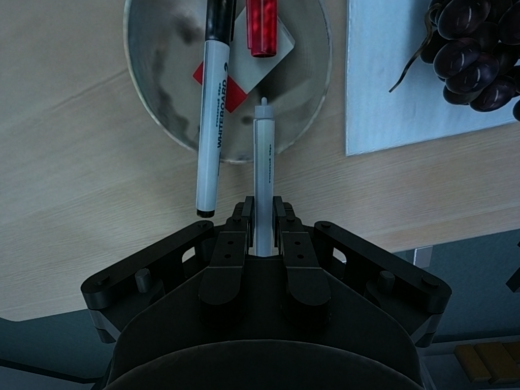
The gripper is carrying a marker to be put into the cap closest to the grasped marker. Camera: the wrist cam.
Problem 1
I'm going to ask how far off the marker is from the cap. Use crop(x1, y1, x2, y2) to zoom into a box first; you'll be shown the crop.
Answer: crop(200, 10, 370, 180)
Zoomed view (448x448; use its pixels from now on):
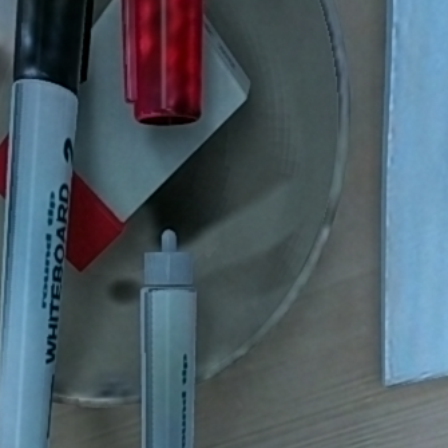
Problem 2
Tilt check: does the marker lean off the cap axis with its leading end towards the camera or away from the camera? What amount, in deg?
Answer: Away, 5.2 degrees
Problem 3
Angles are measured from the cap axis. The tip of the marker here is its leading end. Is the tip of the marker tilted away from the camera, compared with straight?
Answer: Yes
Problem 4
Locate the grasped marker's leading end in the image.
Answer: (168, 229)
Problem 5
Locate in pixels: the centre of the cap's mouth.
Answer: (167, 121)
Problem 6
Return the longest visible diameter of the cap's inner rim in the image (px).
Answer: 57 px
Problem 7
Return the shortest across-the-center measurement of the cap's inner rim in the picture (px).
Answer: 9 px
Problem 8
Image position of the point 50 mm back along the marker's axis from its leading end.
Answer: (167, 436)
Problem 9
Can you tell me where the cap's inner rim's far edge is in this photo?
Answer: (167, 125)
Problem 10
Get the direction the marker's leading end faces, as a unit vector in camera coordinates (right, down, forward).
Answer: [0.00, -0.94, -0.35]
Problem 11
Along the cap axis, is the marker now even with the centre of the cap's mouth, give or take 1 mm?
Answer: No
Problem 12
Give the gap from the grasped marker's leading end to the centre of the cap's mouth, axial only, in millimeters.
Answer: 22 mm
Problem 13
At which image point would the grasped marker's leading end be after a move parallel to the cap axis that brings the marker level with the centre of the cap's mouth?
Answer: (168, 119)
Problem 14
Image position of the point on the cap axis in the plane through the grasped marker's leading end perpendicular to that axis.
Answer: (168, 229)
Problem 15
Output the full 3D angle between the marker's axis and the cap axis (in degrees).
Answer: 5.3 degrees
